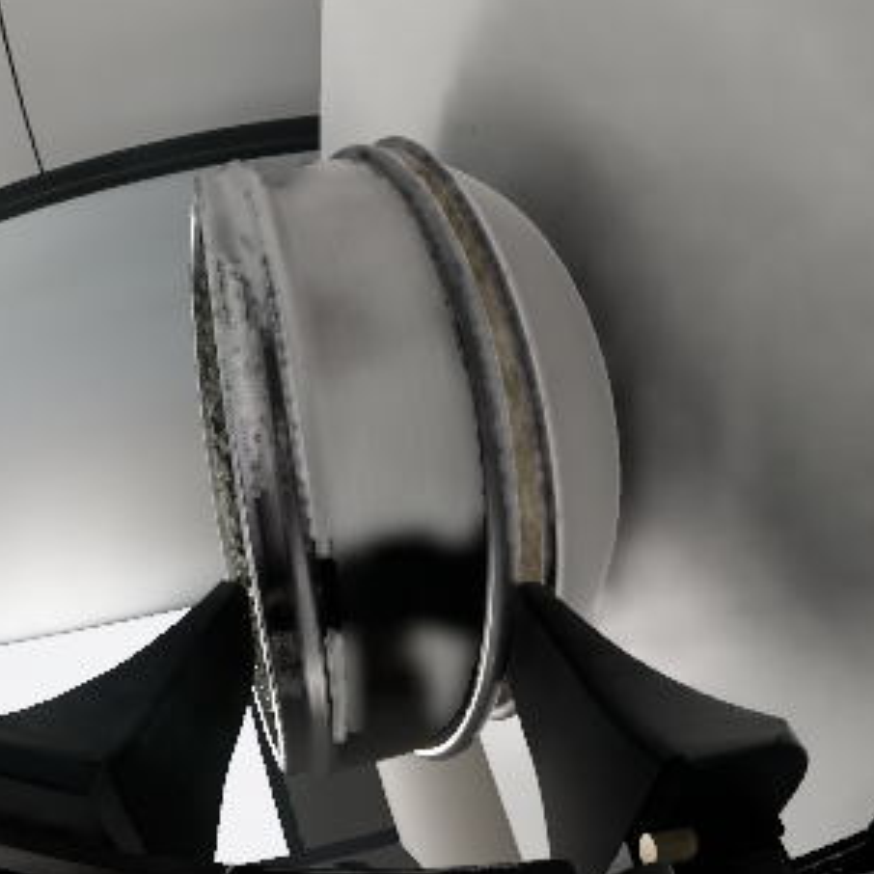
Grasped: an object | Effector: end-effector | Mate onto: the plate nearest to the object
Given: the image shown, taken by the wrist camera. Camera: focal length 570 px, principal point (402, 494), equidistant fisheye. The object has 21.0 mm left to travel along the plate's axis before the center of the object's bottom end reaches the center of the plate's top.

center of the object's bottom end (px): (357, 457)
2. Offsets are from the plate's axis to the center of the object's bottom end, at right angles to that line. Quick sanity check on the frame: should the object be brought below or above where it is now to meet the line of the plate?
Above
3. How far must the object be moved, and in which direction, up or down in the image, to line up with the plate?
4.1 mm up
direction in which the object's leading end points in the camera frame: [0.92, -0.16, 0.35]
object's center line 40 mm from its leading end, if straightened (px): (245, 481)
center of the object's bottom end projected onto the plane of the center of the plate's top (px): (414, 445)
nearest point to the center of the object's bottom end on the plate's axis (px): (350, 447)
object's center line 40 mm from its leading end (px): (244, 475)
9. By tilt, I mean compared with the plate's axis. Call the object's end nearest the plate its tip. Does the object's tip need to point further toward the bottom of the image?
No
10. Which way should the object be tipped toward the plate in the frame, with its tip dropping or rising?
rising
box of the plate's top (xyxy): [340, 136, 549, 719]
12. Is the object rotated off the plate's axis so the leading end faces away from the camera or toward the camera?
away
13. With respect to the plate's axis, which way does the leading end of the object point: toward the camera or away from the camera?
away
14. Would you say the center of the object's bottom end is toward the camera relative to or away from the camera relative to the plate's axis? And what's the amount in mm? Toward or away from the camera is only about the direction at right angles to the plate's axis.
Hard to tell from this view: somewhere between 16.0 mm toward and 3.0 mm away. A closer look or another angle would help.
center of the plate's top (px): (405, 436)
